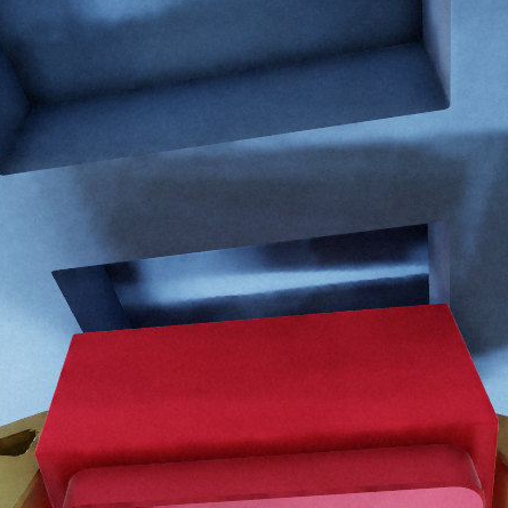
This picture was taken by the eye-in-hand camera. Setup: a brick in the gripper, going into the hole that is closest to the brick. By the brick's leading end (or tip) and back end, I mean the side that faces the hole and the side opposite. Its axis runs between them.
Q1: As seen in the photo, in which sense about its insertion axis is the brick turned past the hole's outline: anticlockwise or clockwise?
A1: clockwise

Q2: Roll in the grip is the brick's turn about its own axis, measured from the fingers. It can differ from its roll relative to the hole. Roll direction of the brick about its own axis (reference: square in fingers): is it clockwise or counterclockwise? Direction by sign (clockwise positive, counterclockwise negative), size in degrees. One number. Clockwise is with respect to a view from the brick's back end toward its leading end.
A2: -6

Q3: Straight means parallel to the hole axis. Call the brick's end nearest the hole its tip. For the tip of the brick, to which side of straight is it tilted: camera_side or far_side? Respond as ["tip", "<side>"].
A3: ["tip", "far_side"]

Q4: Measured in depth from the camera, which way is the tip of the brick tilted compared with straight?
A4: Away from the camera

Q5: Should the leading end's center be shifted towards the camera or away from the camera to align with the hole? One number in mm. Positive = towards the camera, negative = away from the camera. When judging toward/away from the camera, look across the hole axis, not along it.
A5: +7

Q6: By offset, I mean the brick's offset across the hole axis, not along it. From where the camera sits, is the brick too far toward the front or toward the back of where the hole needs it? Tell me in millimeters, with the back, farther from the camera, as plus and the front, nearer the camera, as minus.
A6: +7 mm

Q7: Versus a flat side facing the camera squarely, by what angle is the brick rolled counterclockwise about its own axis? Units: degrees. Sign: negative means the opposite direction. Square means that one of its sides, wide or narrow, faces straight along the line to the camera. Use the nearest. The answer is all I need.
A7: +3

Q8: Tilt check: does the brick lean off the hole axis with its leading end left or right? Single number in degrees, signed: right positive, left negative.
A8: -1
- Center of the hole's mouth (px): [264, 331]
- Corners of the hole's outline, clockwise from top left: [50, 270], [449, 220], [449, 384], [126, 414]
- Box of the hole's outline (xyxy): [50, 220, 449, 414]
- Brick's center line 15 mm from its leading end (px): [272, 506]
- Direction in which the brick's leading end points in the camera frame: [0.02, -0.46, 0.89]
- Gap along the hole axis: 8 mm
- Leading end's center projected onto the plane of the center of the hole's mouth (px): [266, 360]
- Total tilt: 13°
